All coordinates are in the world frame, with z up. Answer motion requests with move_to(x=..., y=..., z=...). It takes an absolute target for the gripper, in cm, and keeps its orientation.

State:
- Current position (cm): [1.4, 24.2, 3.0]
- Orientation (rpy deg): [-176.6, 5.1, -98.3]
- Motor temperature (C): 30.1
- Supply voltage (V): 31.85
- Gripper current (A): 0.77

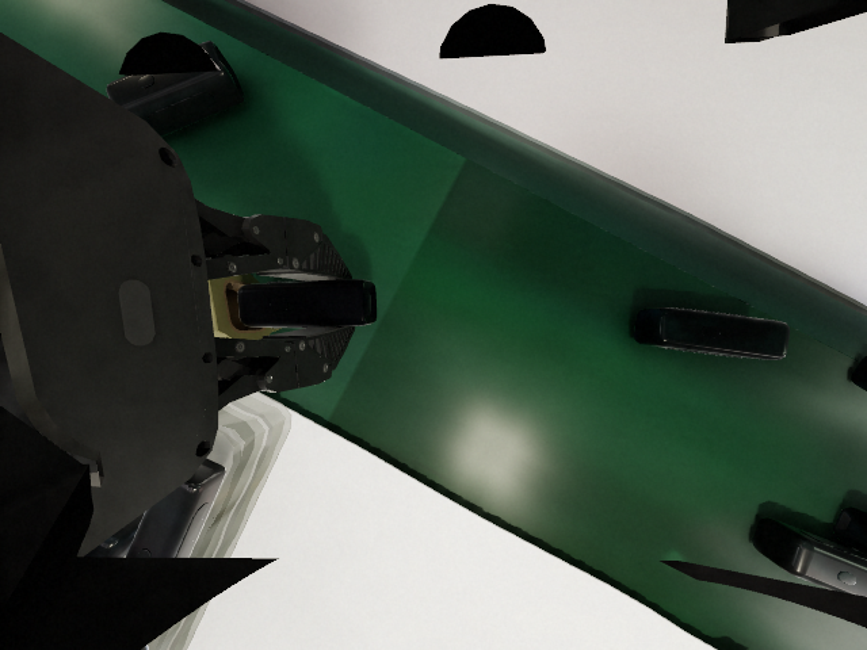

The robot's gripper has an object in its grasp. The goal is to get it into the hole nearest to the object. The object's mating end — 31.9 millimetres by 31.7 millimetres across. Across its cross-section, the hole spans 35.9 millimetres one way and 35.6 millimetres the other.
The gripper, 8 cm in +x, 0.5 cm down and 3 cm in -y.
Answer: move_to(x=9.4, y=21.2, z=2.5)

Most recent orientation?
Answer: [-176.6, 5.1, -98.3]
